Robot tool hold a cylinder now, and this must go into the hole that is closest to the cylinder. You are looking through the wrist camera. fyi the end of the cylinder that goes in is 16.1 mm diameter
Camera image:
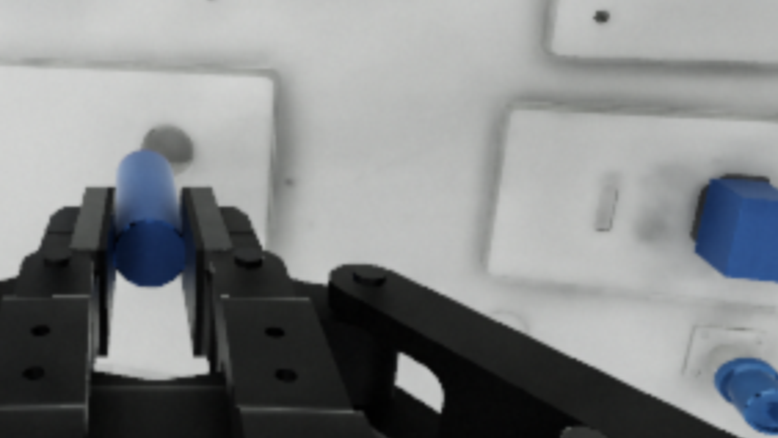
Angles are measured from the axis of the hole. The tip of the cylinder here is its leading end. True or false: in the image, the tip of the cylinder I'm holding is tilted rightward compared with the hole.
False

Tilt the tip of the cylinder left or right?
Right

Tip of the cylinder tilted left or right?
Left
